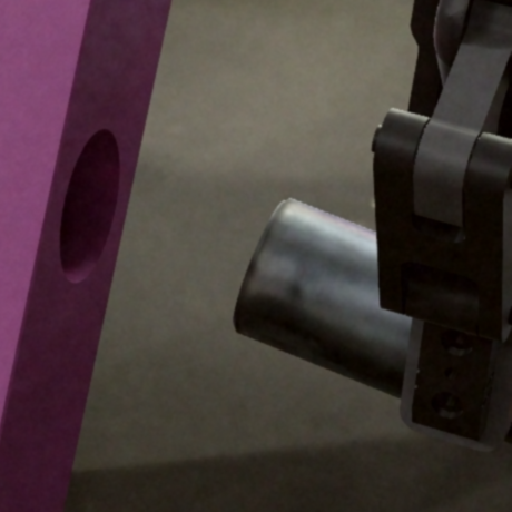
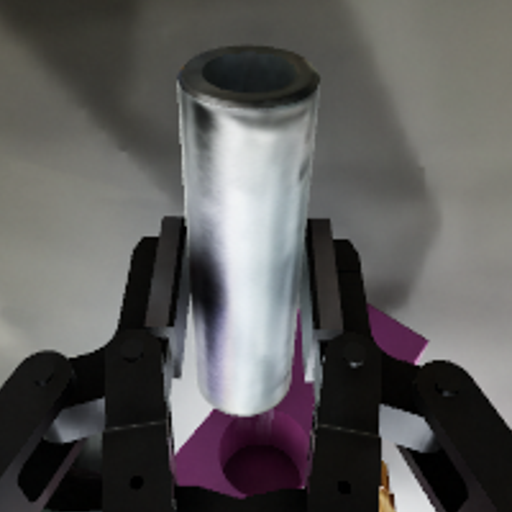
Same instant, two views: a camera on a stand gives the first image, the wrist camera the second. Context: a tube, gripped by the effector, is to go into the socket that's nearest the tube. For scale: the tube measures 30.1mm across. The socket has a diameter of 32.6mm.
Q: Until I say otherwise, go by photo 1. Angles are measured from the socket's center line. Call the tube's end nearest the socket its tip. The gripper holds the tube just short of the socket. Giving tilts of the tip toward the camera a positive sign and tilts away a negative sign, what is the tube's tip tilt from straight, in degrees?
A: +8°
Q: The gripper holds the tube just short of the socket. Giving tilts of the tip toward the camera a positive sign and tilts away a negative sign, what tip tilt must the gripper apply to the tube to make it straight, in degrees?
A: -8°
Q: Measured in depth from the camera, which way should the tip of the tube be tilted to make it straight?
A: Away from the camera
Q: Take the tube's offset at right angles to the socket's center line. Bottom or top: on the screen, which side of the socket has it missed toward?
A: bottom
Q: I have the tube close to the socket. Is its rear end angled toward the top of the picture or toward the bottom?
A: Bottom
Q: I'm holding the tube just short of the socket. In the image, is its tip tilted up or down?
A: Up
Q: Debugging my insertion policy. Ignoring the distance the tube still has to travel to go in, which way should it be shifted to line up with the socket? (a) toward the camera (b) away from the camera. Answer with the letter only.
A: a
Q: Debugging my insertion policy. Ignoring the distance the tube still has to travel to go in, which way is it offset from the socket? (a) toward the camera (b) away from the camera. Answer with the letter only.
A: b
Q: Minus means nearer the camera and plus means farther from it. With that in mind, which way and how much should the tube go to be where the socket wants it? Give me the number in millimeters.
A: -13.9 mm
